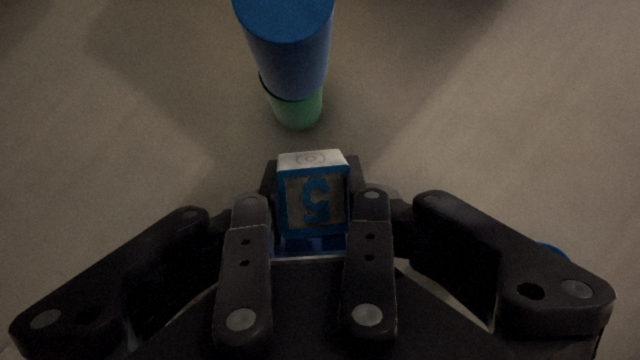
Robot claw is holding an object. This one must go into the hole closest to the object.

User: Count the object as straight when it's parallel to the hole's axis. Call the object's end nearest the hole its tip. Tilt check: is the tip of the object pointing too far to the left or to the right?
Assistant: right
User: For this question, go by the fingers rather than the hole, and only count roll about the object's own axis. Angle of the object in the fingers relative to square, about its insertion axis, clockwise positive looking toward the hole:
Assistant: -5.4°
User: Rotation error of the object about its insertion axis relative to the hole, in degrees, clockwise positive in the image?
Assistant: -4.3
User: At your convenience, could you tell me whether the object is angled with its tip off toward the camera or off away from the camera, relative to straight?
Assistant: Toward
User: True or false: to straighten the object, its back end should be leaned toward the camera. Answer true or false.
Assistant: true
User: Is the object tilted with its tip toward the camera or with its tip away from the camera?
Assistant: It's tilted 12.7° with its tip toward the camera.
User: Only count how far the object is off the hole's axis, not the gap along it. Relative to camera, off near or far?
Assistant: Near
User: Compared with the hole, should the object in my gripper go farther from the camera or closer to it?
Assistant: It should go farther from the camera.
